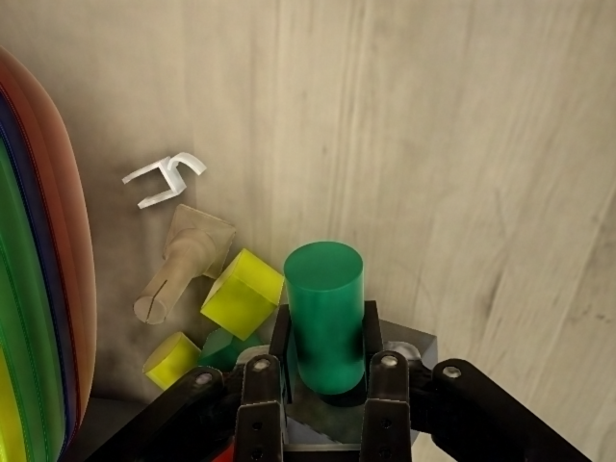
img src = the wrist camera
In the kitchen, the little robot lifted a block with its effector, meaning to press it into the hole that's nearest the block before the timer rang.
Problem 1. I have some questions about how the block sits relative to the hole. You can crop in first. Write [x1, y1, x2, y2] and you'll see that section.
[230, 170, 520, 460]
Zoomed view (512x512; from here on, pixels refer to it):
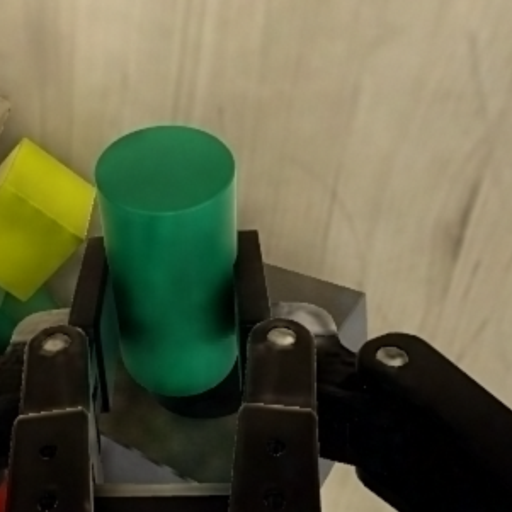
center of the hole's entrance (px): (207, 368)
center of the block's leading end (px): (179, 345)
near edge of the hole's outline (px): (215, 418)
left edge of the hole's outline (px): (144, 377)
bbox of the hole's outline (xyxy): [145, 325, 271, 419]
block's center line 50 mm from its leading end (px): (167, 198)
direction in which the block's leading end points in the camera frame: [0.09, 0.83, 0.56]
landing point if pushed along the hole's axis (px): (181, 358)
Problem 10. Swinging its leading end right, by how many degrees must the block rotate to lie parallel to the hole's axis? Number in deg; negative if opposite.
3.1
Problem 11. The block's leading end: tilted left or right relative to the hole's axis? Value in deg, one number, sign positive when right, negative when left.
-3.1
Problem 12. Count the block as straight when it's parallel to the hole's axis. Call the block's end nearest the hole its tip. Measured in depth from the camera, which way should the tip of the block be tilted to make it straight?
Toward the camera
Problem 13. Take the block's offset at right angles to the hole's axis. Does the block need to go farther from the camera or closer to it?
Closer to the camera, by 4.7 mm.
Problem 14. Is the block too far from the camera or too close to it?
Too far from the camera, by 4.7 mm.
